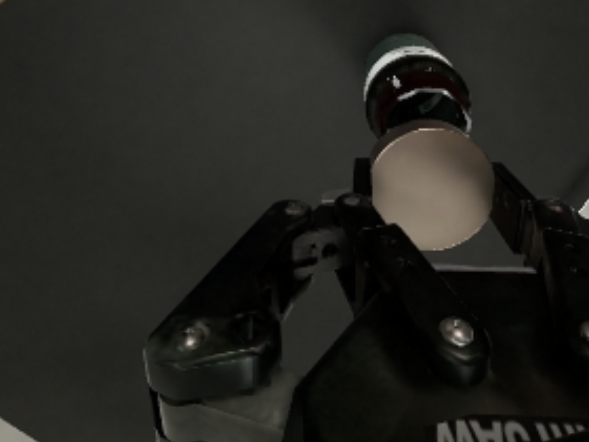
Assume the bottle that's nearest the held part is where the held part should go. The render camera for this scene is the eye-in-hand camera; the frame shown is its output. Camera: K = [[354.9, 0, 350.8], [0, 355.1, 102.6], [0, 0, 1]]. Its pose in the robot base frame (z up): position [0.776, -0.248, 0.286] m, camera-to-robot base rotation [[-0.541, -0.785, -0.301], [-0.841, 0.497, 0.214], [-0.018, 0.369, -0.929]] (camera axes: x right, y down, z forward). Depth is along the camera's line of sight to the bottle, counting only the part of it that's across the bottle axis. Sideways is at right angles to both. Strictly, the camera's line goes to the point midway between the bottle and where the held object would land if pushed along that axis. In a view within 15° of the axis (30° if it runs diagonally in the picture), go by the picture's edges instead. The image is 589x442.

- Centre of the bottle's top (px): (425, 129)
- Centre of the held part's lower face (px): (423, 175)
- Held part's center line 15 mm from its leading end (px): (429, 188)
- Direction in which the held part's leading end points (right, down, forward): [0.02, -0.18, 0.98]
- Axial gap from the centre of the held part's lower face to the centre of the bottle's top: 30.1 mm
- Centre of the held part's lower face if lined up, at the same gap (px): (437, 158)
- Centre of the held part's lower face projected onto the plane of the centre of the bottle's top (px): (414, 144)
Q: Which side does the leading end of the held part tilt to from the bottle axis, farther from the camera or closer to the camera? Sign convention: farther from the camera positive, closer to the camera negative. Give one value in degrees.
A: 11
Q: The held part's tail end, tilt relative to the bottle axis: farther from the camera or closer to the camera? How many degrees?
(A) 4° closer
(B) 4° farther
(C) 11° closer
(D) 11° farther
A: C
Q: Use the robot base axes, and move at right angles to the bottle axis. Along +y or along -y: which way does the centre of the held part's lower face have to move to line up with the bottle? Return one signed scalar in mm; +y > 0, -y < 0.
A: -9.8
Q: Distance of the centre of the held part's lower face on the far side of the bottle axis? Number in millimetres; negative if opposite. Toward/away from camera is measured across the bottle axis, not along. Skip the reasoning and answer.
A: 6.5
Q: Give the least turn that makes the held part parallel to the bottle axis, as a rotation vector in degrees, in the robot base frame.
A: [-6, -10, 0]
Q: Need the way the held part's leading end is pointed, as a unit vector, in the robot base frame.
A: [-0.17, 0.10, -0.98]
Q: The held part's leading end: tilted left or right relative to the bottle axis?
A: Left
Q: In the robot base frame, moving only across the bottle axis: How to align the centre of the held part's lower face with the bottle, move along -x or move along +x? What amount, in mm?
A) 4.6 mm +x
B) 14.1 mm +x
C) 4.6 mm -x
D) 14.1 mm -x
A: A
